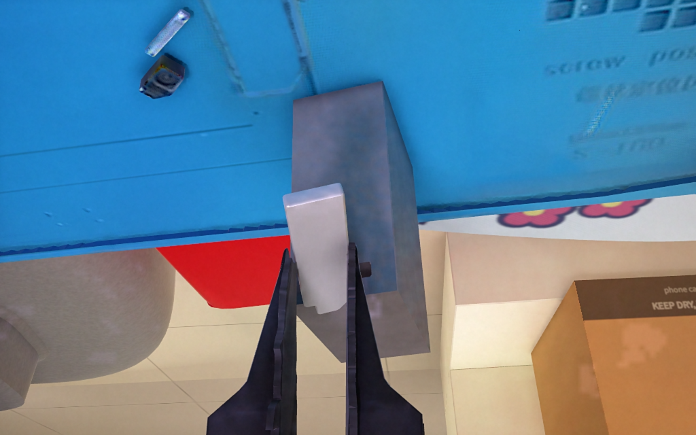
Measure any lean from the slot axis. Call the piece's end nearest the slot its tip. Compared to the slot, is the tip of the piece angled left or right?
Left.
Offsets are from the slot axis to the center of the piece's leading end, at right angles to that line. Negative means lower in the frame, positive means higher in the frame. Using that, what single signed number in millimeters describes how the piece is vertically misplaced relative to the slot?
-10 mm
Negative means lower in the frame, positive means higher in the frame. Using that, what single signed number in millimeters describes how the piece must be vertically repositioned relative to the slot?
+10 mm
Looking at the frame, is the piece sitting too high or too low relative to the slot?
Too low
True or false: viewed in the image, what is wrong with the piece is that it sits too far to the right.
False
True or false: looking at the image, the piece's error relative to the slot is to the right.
False
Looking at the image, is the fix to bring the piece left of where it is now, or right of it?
The fix is to bring it right.
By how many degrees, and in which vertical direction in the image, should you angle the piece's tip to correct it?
10° up
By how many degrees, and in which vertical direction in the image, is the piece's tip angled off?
10° down
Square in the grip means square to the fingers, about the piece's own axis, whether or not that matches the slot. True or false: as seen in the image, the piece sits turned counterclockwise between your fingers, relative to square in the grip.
True
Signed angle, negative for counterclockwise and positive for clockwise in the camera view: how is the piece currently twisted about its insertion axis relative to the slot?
-14°
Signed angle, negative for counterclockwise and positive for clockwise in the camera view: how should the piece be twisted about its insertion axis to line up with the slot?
14°
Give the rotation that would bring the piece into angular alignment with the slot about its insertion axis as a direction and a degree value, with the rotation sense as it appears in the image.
clockwise 14 deg
